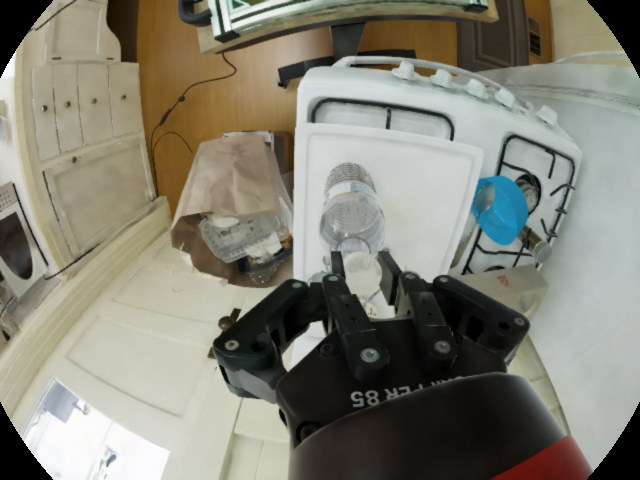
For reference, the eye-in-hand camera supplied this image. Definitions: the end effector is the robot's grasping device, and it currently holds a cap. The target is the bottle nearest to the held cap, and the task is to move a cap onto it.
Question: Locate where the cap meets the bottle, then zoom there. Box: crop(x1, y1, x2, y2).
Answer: crop(320, 210, 420, 310)
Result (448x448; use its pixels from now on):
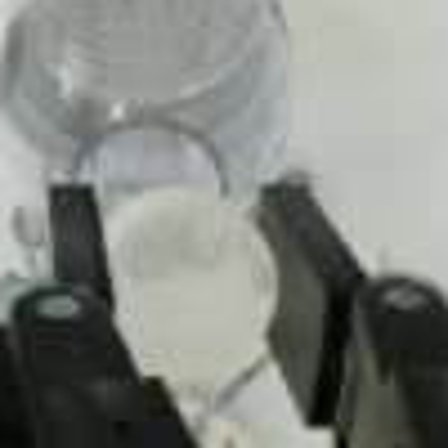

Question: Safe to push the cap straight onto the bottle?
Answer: No. Swing the cap's tail end 8° left and 24° away from the camera, pivoting on its leading end. Move the cap 3.5 mm left and 3.0 mm away from the camera. Then push it straight on.
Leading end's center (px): (174, 273)
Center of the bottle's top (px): (150, 224)
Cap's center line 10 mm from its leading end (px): (185, 289)
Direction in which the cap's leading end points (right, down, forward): [-0.01, -0.11, 0.99]
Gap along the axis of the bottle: 17.6 mm
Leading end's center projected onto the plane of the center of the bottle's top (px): (169, 208)
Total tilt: 25°
